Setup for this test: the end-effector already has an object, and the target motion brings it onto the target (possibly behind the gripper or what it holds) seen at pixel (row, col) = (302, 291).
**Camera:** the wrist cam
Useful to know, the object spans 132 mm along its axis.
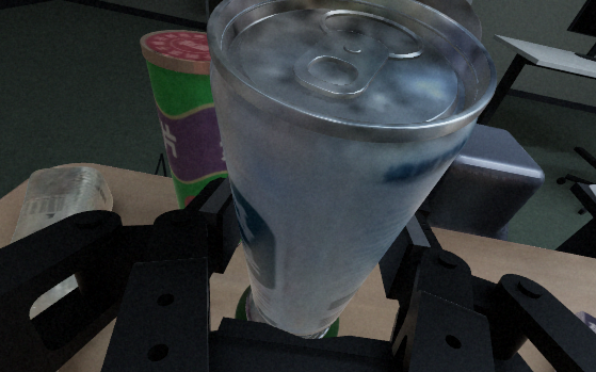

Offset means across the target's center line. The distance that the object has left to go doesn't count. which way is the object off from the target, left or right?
right

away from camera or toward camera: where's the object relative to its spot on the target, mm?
away from camera, 2 mm

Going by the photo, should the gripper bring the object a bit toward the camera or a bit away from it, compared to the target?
A bit toward the camera, 2 mm.

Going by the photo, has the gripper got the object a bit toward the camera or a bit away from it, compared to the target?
A bit away from the camera, 2 mm.

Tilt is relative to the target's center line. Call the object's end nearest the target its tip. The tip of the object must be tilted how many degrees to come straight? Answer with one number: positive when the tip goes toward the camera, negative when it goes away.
+12°

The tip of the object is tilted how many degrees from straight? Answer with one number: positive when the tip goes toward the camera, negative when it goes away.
-12°

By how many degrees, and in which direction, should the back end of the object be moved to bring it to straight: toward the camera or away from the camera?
12°, away from the camera
